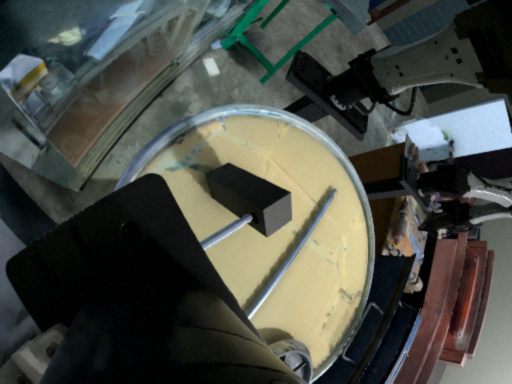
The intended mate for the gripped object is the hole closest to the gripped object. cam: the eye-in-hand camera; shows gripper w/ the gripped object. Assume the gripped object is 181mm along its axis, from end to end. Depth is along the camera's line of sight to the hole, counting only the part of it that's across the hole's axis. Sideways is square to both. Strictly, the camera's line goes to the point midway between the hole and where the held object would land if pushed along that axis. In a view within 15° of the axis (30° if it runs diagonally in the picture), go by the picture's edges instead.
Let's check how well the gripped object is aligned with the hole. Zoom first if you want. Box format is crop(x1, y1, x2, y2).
crop(170, 160, 270, 260)
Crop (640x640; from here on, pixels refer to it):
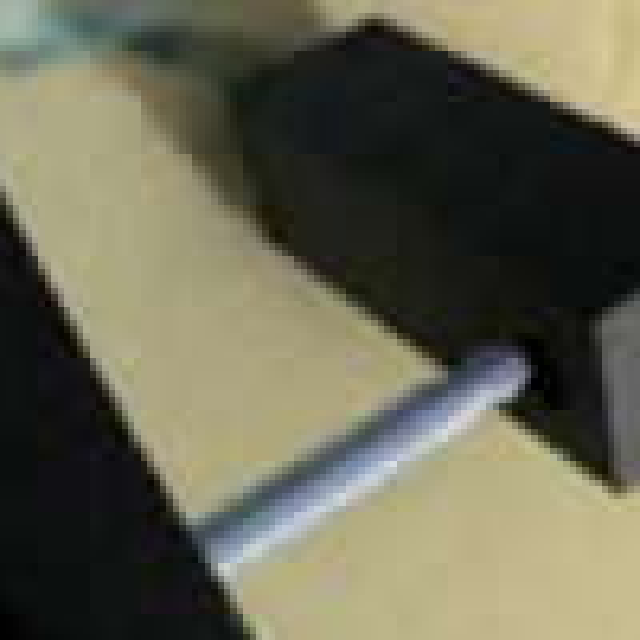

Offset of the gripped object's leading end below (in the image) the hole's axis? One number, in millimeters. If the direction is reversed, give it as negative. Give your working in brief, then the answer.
Leading end at [516, 360], hole at [538, 369]
Gap along the axis ≈ 3.1 mm
Pushed straight in, it lands at [536, 348]
Its miss has a component of 19.1 px up in the image
Scale that way ≈ 8.22 px/mm
Offset = 19.1 / 8.22 = 2.3 mm
So: -2.3

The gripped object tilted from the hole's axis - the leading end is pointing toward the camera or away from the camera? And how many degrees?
Toward, 7 degrees

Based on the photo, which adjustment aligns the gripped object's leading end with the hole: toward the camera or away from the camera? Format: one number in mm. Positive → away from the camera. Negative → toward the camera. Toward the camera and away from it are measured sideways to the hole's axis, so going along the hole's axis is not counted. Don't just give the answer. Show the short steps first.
Leading end at [516, 360], hole at [538, 369]
Gap along the axis ≈ 3.1 mm
Pushed straight in, it lands at [536, 348]
Its miss has a component of 9.4 px toward the camera
Scale that way ≈ 3.58 px/mm
Offset = 9.4 / 3.58 = 2.6 mm
So: +2.6

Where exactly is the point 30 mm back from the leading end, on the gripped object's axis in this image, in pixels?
[306, 492]

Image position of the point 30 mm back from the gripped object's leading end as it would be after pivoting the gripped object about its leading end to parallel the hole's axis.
[311, 488]
